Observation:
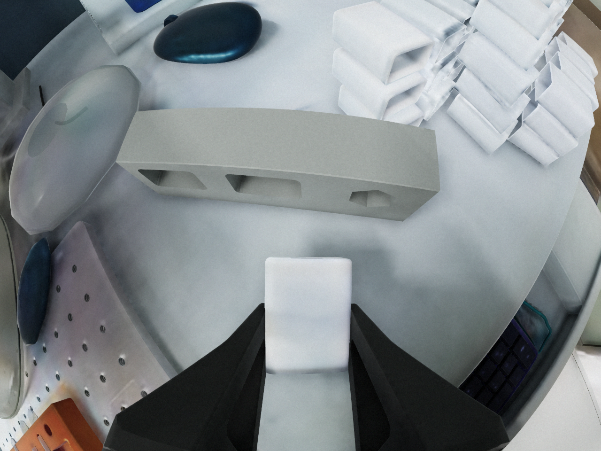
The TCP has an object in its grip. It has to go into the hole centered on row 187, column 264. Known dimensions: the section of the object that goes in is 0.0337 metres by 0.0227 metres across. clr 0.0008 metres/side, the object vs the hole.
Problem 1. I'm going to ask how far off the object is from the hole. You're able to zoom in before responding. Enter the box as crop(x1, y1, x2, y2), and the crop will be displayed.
crop(140, 81, 510, 451)
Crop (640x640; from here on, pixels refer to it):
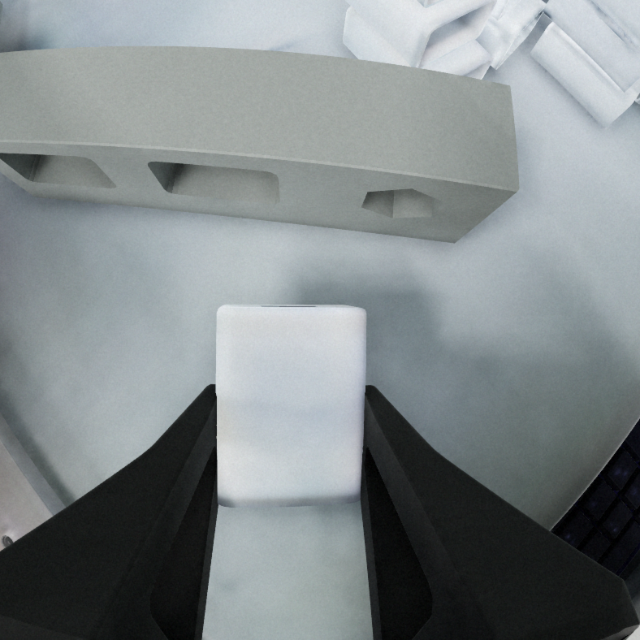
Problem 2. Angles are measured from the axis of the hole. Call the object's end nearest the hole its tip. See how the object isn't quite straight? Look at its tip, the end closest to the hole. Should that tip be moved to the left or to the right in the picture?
Right
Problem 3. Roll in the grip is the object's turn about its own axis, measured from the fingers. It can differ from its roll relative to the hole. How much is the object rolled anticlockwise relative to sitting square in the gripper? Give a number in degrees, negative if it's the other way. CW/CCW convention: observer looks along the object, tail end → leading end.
-6
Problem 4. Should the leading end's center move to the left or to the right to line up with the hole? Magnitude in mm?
23 mm left
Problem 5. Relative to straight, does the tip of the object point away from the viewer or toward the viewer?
toward
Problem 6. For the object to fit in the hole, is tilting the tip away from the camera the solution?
Yes
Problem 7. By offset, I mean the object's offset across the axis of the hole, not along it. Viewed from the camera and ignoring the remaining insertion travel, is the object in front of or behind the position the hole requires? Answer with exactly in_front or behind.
in_front
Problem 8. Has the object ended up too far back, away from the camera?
No
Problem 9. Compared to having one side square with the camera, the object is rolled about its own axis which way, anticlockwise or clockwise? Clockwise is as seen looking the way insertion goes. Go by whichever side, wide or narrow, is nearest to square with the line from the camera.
clockwise
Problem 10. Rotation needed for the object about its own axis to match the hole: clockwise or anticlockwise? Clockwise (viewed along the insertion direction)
anticlockwise
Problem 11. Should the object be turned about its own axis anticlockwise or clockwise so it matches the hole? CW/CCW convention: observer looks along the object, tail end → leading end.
anticlockwise
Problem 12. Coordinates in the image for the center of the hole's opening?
(216, 183)
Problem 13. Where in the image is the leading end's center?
(289, 306)
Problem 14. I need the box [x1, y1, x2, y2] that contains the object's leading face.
[216, 303, 370, 308]
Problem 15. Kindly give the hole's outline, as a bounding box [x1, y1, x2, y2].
[144, 160, 280, 205]
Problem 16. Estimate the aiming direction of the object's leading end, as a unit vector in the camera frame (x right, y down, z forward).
[0.01, -1.00, 0.08]
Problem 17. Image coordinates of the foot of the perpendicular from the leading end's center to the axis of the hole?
(196, 298)
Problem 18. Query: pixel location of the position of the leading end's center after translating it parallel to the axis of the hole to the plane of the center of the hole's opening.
(304, 180)
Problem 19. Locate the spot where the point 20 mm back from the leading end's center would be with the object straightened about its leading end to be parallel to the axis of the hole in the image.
(278, 390)
